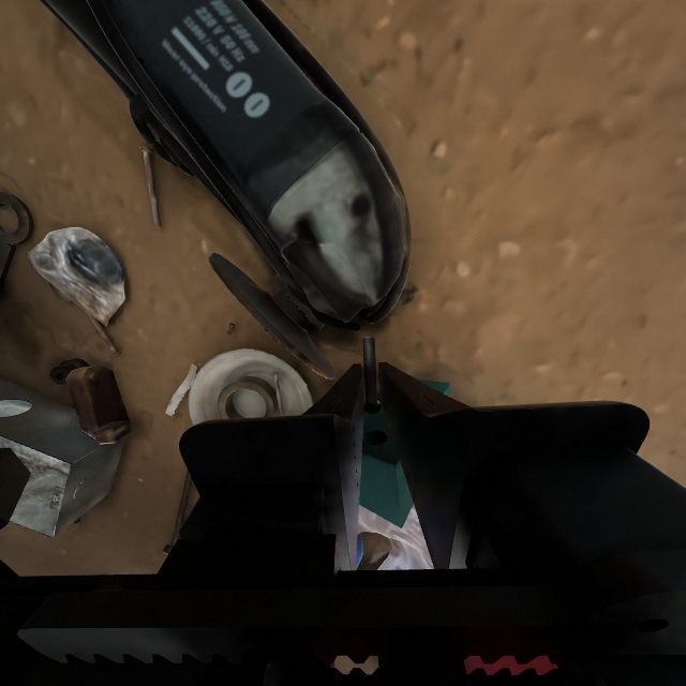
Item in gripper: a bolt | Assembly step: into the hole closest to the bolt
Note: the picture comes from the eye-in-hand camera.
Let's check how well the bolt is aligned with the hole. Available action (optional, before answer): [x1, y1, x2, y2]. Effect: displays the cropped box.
[300, 330, 450, 480]
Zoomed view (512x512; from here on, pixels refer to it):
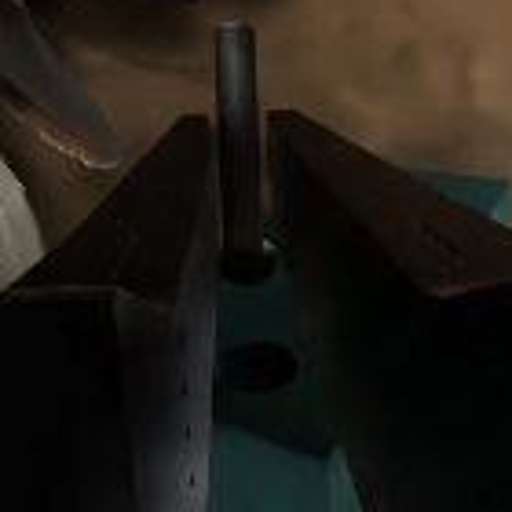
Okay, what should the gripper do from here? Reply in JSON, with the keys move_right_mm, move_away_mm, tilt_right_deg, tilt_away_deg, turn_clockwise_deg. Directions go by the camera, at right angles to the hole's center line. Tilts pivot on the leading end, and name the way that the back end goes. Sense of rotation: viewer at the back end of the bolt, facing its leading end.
{"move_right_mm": 0.1, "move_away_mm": -0.4, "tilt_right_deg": -4, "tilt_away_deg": 1, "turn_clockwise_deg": 0}
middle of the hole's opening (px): [255, 365]
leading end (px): [244, 277]
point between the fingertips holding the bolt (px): [232, 146]
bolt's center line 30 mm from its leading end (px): [237, 86]
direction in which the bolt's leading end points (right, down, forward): [0.06, 0.98, 0.20]
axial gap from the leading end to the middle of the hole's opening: 1.5 cm
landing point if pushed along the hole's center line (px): [254, 364]
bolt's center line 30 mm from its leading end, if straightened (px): [223, 86]
